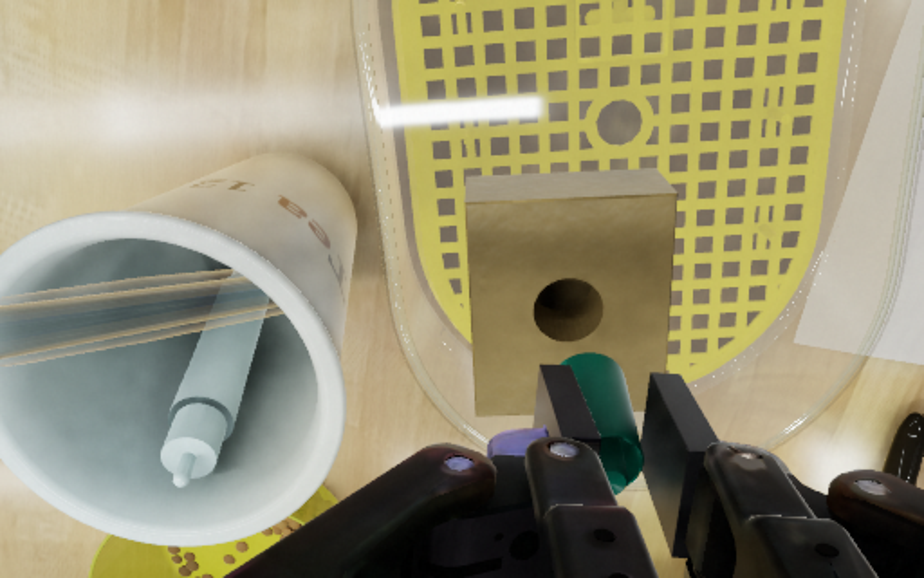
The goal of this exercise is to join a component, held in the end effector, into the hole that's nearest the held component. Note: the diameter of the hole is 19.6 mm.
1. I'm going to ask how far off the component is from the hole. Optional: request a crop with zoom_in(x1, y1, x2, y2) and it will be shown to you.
zoom_in(400, 218, 760, 578)
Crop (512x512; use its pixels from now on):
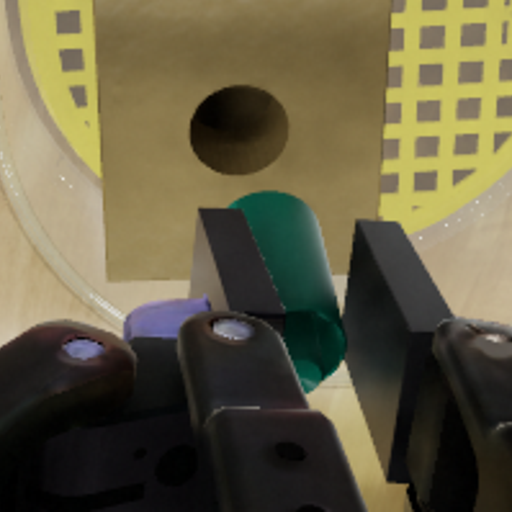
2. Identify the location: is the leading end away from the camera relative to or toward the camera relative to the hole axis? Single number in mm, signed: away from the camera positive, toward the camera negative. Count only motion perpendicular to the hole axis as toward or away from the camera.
7.3
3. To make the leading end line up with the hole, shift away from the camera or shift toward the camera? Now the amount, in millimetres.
7.3 mm toward
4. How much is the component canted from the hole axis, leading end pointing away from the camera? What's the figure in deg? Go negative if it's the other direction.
-3.9
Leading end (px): (265, 236)
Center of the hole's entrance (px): (239, 131)
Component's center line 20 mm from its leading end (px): (282, 307)
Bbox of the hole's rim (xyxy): [189, 85, 289, 175]
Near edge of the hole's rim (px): (227, 86)
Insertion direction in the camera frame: [0.02, -0.40, 0.92]
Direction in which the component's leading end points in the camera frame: [0.02, -0.46, 0.89]
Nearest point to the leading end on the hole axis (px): (256, 200)
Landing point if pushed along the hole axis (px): (247, 163)
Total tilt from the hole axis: 3.9 deg
